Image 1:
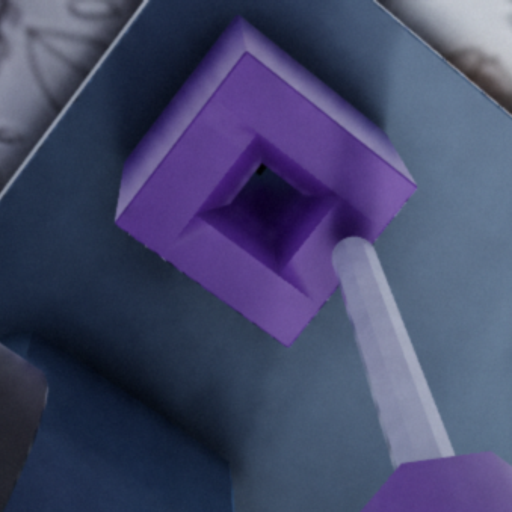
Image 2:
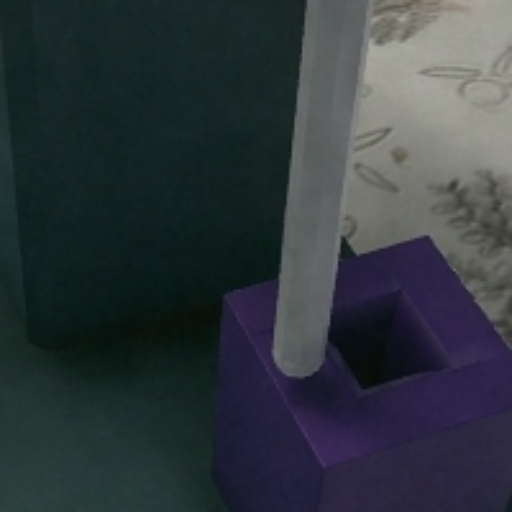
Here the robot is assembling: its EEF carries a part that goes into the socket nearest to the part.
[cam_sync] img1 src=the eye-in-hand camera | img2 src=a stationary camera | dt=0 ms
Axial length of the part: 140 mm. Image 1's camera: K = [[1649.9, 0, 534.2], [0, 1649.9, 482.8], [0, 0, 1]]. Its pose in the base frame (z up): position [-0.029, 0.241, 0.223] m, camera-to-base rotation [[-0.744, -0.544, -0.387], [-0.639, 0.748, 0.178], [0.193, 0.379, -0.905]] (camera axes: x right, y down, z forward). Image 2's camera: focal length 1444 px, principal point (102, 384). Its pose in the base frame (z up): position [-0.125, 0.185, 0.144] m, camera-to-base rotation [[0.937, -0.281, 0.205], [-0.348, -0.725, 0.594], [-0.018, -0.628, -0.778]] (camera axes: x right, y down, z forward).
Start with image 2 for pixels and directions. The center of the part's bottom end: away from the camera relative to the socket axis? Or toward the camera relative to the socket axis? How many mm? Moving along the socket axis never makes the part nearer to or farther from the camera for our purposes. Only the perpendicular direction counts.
Toward, 7.7 mm

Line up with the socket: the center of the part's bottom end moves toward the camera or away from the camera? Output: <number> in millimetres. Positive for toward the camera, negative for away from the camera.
-7.7

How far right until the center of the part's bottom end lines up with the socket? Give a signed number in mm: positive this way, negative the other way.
8.1

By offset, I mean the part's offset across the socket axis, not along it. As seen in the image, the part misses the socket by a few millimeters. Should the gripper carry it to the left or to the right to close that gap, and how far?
To the right, 8.1 mm

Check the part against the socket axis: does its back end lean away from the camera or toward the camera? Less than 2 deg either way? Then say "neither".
neither
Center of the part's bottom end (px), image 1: (352, 253)
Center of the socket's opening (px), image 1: (268, 205)
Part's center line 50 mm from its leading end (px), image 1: (400, 394)
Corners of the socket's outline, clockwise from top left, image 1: (258, 139), (333, 197), (277, 268), (201, 213)
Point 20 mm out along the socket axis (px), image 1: (276, 246)
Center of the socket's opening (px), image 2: (379, 343)
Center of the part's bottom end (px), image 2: (296, 368)
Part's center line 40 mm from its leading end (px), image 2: (333, 60)
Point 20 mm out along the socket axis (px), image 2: (406, 210)
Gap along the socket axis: 2.7 mm
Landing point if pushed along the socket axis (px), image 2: (294, 384)
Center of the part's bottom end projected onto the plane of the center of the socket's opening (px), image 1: (350, 247)

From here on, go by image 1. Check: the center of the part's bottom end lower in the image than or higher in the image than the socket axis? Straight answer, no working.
Lower

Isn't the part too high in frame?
No
